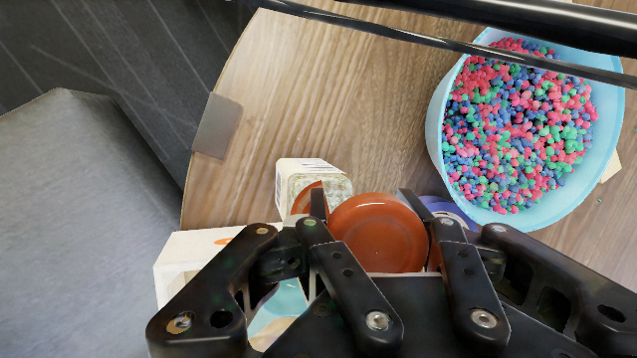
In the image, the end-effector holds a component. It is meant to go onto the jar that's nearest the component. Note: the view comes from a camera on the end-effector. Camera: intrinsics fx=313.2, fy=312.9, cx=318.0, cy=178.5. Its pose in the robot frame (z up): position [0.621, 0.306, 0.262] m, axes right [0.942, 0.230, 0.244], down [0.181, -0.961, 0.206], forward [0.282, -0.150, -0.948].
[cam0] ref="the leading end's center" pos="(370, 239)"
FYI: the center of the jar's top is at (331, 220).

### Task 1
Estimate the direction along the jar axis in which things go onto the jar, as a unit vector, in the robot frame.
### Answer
[0.00, 0.00, -1.00]
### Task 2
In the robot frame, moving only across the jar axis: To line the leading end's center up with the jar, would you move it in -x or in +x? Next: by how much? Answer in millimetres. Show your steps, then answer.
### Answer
Move right ≈ -7.5 mm, along [0.97, 0.24, 0.00]
Move down in the image ≈ 3.1 mm, along [0.24, -0.97, 0.00]
x: -7.5 × 0.97 + 3.1 × 0.24 = -6.5 mm
So: 6.5 mm -x
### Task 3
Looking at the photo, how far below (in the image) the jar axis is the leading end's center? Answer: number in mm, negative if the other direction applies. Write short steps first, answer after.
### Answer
Leading end at (370, 239), jar at (331, 220)
Gap along the axis ≈ 36.3 mm
Pushed straight on, it lands at (344, 214)
Its miss has a component of 5.3 px up in the image
Scale that way ≈ 1.7 px/mm
Offset = 5.3 / 1.7 = 3.1 mm
So: -3.1
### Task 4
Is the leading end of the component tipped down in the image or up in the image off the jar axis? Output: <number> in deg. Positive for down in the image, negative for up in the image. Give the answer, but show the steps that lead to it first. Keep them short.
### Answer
Leading end at (370, 239)
10 mm back along its center line: (375, 249)
If it were straight, that would be at (380, 248)
The difference has a component of 0.5 px down in the image
At about 2.21 px/mm, that's 0.5 / 2.21 = 0.2 mm
Its rear end leans asin(0.2 / 10) = 1° that way, so its leading end points up in the image
So: -1
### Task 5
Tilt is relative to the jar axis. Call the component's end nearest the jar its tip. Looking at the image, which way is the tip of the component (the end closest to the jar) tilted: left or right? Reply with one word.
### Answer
right
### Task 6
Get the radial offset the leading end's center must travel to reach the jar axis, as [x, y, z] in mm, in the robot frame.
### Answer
[-6.6, -4.8, 0.0]
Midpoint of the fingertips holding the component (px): (358, 202)
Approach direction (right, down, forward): [-0.24, -0.21, 0.95]
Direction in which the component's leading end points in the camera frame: [-0.04, -0.24, 0.97]
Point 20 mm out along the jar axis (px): (343, 233)
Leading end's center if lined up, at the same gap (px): (354, 247)
